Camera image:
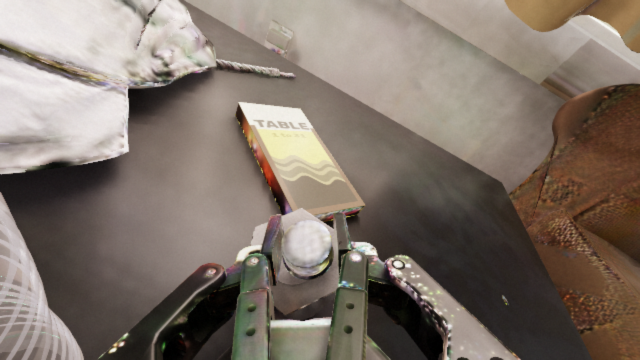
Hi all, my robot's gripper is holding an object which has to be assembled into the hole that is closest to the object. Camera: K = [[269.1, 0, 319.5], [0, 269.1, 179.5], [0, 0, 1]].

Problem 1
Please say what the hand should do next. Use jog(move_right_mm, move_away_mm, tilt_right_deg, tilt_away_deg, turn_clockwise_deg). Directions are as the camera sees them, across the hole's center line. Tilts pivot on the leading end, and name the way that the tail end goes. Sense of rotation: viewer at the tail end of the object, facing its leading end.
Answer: jog(-9.0, 4.5, -2, -6, 0)
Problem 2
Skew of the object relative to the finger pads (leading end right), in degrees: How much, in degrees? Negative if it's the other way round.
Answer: 0
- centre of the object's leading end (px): [308, 254]
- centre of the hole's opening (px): [294, 256]
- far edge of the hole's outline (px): [286, 232]
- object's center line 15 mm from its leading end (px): [306, 244]
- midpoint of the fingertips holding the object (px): [309, 226]
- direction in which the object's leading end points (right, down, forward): [0.03, 0.61, 0.79]
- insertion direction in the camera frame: [0.02, 0.51, 0.86]
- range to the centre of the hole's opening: 18.6 cm
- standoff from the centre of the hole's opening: 0.009 m
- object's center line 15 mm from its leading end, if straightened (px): [306, 247]
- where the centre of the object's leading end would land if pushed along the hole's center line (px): [309, 258]
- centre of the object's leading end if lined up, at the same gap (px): [292, 252]
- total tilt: 6°
